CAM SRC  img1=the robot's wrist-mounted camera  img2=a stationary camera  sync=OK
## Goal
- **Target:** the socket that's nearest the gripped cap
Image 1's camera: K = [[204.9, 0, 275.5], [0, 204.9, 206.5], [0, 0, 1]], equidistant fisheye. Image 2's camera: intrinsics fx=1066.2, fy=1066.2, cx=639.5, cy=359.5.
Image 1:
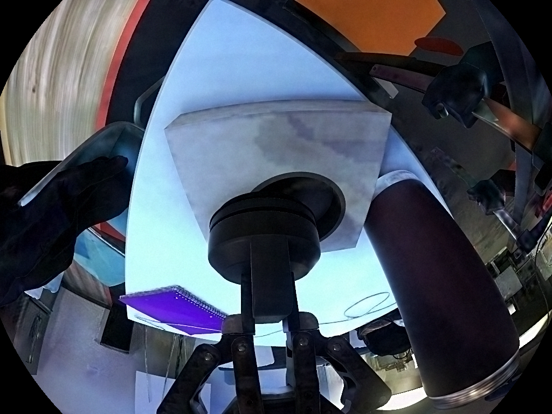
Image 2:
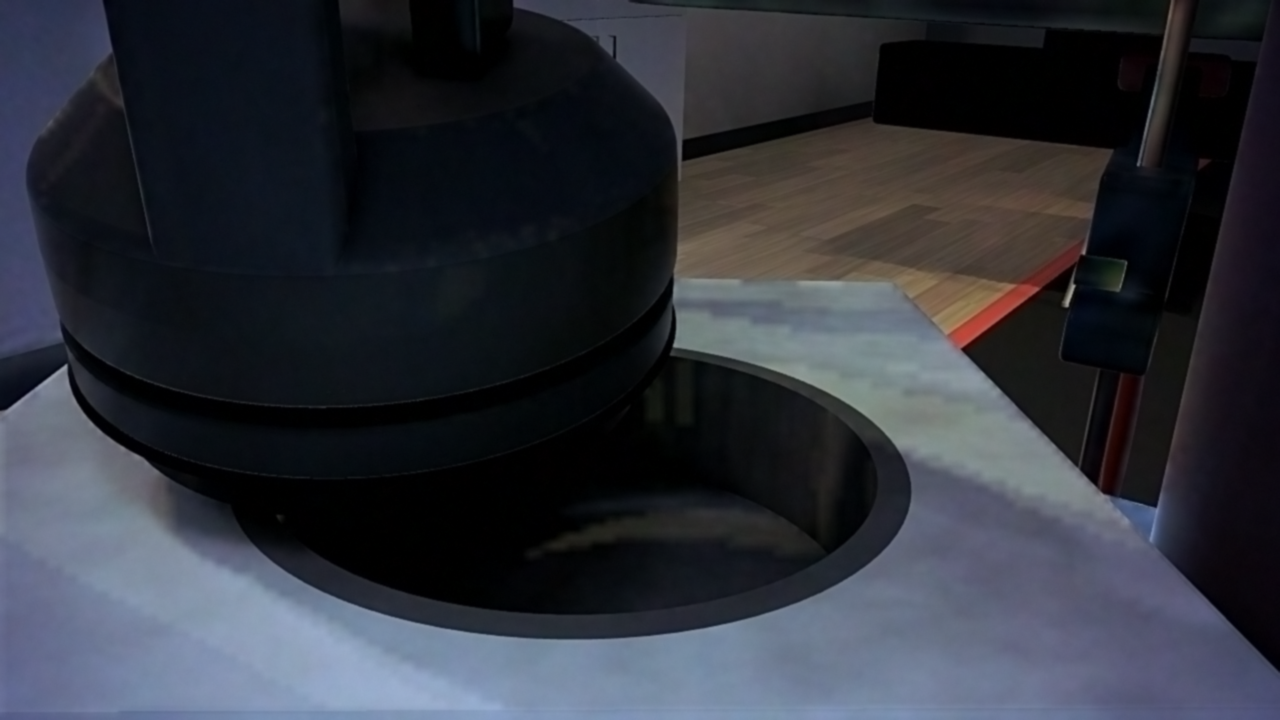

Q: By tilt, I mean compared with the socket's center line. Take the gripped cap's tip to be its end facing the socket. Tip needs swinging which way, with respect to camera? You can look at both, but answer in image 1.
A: Away from the camera.

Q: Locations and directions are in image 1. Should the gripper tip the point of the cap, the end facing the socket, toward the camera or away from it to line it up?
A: Away from it

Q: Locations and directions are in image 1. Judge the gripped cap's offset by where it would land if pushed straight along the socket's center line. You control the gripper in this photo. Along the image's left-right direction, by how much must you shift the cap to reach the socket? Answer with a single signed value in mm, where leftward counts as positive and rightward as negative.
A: -25.2 mm

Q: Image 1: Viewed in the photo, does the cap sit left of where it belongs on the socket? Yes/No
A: Yes

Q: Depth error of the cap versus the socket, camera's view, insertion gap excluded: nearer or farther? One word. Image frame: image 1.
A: nearer

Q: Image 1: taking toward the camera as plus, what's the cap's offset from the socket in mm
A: +10.0 mm
